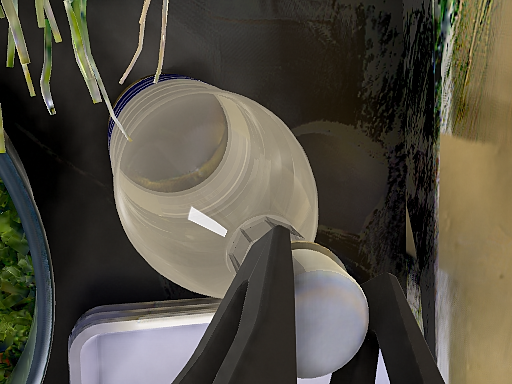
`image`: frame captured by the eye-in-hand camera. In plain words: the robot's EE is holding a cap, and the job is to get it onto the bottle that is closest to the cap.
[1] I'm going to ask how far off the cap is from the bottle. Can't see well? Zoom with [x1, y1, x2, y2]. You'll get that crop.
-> [170, 154, 400, 384]
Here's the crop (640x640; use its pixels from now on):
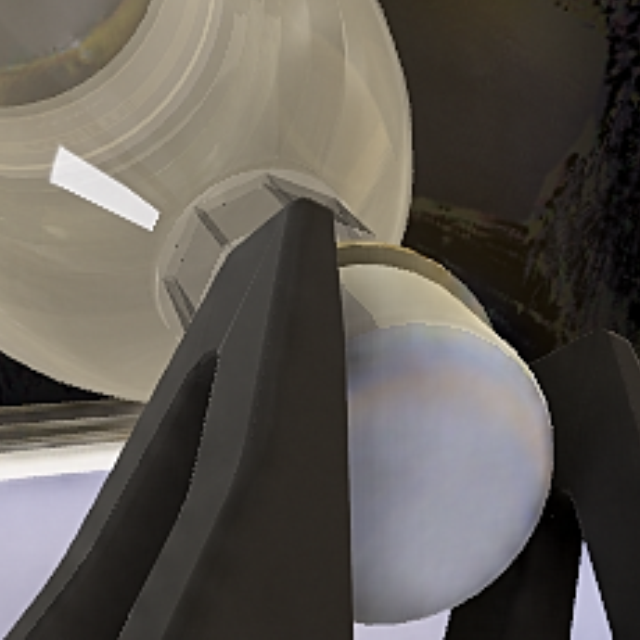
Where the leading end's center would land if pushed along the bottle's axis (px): x=268, y=300
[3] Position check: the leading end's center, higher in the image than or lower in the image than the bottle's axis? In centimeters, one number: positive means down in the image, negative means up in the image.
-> -0.21
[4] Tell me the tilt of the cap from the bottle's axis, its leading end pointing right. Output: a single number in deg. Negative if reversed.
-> 3
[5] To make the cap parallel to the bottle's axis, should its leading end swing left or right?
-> Left
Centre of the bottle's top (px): x=297, y=314
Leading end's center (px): x=344, y=398
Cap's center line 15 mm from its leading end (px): x=392, y=463
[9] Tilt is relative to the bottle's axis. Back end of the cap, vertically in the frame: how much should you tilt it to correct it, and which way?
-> 3°, down
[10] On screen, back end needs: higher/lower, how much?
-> Lower, 3°
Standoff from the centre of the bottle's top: 2.65 cm
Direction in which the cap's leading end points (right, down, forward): [-0.22, -0.21, 0.95]
